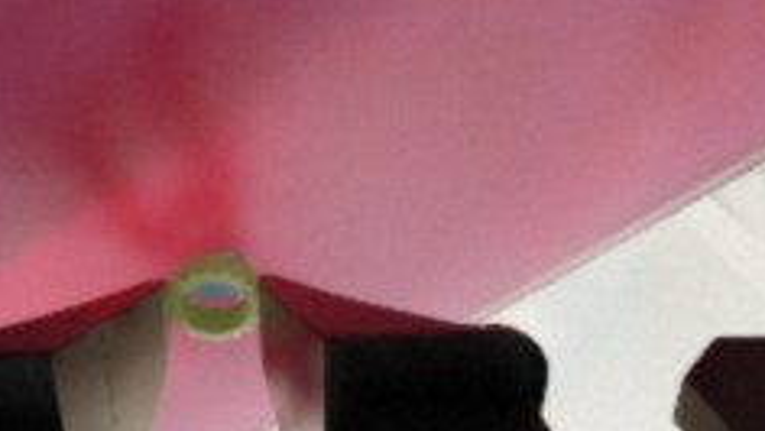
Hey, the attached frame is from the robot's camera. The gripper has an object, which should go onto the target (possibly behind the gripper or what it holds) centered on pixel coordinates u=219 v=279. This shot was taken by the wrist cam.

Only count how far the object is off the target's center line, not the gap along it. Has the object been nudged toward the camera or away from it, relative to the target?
Toward it
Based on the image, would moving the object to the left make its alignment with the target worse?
Yes
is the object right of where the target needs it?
no
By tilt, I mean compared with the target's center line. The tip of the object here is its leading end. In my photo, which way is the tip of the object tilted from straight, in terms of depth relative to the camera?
Away from the camera
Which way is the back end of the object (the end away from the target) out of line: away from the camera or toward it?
Toward it
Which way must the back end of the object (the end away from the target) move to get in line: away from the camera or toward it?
Away from the camera
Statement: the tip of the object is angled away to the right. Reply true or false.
true
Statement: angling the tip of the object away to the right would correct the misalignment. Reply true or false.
false
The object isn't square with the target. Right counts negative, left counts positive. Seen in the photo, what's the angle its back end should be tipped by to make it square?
-13°
